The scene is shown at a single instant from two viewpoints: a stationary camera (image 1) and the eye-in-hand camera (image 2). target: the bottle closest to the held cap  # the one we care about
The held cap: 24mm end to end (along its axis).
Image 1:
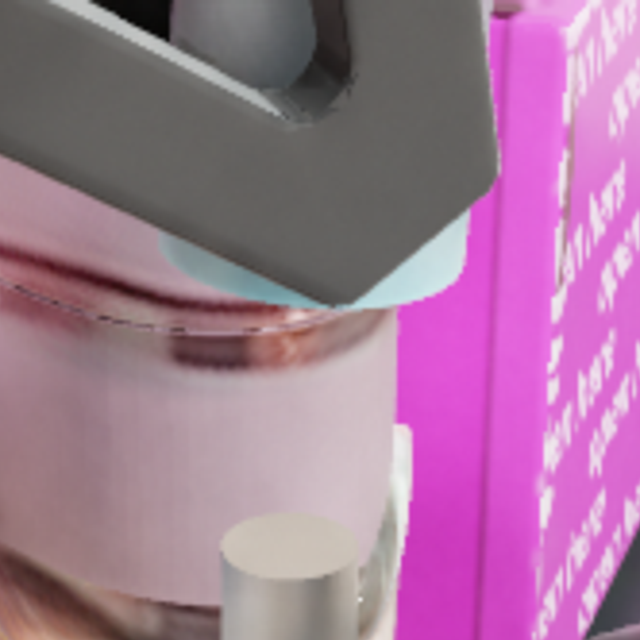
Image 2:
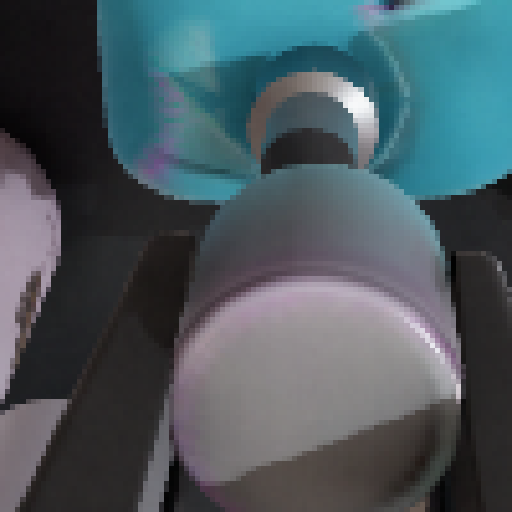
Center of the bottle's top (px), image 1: (289,545)
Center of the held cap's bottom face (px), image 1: (310,247)
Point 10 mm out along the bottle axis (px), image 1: (289,422)
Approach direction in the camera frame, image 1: [0.01, 0.85, 0.53]
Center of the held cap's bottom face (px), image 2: (321,281)
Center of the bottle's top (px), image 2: (309,174)
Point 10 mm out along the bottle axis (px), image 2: (306,217)
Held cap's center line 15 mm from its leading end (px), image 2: (317,359)
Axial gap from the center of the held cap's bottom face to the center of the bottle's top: 24 mm
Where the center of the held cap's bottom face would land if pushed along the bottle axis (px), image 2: (325,167)
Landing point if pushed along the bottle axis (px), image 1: (309,553)

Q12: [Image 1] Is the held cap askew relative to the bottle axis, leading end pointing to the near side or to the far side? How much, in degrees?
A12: 2.5° to the near side

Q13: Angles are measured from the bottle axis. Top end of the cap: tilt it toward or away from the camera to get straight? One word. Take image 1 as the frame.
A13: toward

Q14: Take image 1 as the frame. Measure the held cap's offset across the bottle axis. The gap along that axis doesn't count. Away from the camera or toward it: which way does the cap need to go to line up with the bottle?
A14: away

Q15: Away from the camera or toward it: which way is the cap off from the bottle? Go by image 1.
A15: toward

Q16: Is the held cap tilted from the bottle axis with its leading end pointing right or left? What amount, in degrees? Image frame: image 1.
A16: 4.5° left

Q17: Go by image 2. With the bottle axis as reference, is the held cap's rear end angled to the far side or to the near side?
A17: Near side

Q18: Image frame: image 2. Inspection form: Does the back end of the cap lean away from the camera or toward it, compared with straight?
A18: The back end leans 5.1° toward the camera.
